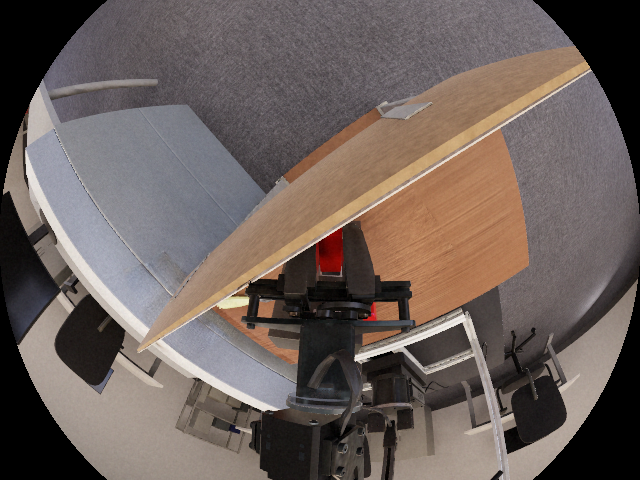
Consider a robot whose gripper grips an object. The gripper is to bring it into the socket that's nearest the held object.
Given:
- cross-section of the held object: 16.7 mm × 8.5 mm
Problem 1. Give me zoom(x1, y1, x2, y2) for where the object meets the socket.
zoom(280, 210, 380, 310)
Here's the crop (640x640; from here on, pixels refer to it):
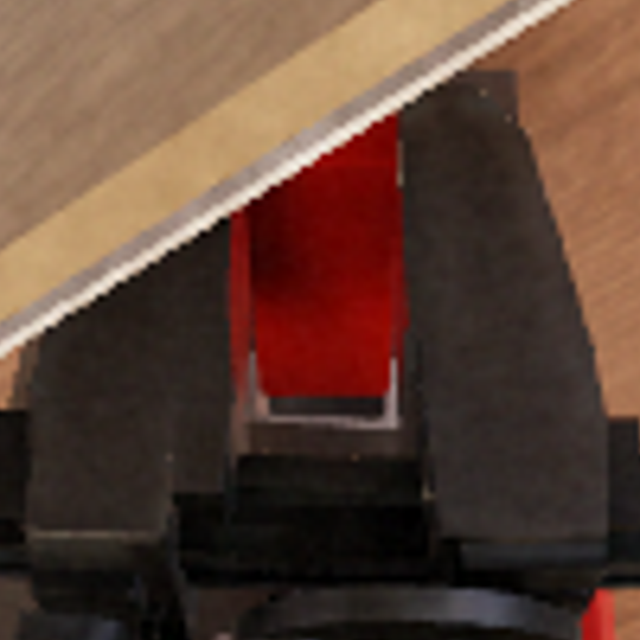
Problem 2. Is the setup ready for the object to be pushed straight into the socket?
Not yet. Tilt the object's rear end 4.9° away from the camera, pivoting on its leading end. Roll it 2.8° clockwise, as seen from its rear end. Move the object 4 mm away from the camera. Then push it straight in.
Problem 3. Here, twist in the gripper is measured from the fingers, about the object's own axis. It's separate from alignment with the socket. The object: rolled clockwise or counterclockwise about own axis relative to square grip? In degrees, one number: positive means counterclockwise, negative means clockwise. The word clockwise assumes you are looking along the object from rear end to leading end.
+0.4
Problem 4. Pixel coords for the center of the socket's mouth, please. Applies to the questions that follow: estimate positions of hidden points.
(323, 389)
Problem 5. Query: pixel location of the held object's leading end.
(324, 369)
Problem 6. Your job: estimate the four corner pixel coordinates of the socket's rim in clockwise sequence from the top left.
(263, 357), (389, 364), (386, 420), (256, 414)
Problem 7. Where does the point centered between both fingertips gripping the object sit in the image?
(321, 141)
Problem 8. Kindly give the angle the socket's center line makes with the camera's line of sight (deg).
33.5
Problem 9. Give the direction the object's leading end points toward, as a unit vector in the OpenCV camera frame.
[0.05, 0.60, 0.80]
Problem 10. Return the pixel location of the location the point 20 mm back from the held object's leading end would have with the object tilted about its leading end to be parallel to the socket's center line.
(324, 273)
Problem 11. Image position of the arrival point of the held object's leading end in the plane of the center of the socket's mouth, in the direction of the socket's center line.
(324, 414)
